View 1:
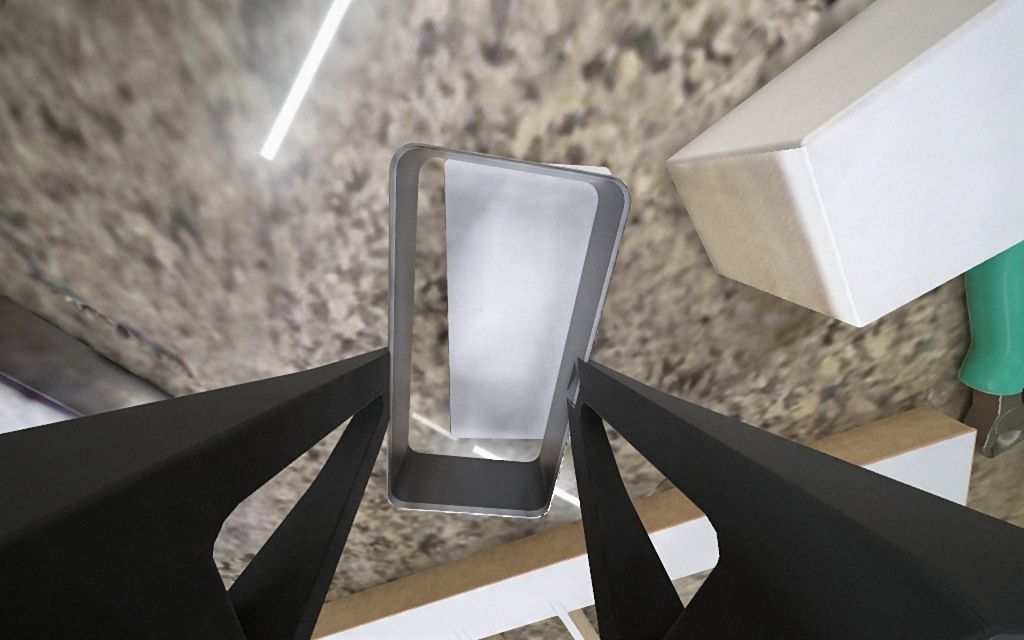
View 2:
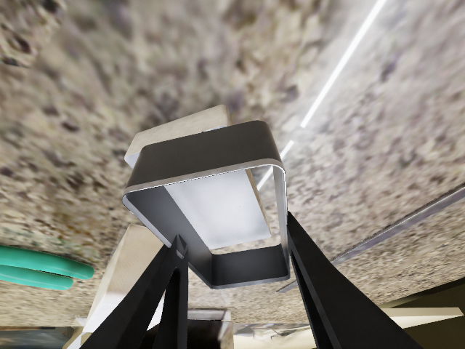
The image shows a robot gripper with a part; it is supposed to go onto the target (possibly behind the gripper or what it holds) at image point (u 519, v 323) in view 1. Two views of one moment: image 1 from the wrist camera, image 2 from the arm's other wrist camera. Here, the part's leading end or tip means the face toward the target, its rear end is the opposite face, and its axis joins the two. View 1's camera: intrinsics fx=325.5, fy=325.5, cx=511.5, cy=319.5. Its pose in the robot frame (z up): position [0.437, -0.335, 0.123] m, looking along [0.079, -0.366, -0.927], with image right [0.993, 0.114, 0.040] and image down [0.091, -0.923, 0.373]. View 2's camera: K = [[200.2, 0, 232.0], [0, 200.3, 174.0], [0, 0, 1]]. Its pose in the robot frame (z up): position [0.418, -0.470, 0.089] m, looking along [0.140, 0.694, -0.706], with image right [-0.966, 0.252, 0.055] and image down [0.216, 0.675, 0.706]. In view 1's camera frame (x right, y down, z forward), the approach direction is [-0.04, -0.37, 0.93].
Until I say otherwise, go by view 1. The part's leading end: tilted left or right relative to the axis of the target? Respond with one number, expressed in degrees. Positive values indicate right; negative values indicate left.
0.2
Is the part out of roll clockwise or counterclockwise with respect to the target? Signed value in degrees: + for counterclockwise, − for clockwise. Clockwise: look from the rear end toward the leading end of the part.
-5.3
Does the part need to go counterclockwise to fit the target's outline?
Yes
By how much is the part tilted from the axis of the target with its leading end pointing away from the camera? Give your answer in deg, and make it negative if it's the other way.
0.0
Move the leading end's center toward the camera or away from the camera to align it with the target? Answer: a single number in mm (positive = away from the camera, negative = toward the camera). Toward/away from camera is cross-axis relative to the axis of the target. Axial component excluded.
-2
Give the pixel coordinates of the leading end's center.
(490, 338)
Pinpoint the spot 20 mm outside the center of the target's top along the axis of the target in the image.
(523, 350)
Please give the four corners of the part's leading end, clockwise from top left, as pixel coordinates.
(416, 150), (605, 181), (539, 464), (405, 452)
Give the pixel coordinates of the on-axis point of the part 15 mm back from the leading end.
(488, 360)
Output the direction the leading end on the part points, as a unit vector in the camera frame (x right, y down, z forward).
[-0.04, -0.37, 0.93]
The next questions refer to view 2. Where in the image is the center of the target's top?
(215, 207)
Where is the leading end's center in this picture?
(230, 210)
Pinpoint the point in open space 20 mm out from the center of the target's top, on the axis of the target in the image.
(215, 238)
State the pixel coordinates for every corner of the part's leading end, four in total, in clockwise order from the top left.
(134, 147), (269, 116), (282, 244), (212, 255)
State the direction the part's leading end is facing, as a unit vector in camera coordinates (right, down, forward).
[-0.06, -0.70, 0.71]
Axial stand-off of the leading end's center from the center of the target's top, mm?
7 mm
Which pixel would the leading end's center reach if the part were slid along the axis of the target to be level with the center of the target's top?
(230, 200)
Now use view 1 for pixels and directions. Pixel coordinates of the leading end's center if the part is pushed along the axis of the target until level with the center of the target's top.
(490, 330)
